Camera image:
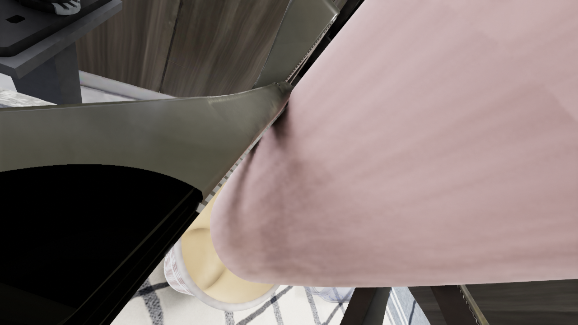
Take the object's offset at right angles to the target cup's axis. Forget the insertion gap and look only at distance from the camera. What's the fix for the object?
Move it toward the camera.

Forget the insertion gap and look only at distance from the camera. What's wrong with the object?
Too far from the camera.

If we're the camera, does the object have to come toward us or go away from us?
toward us
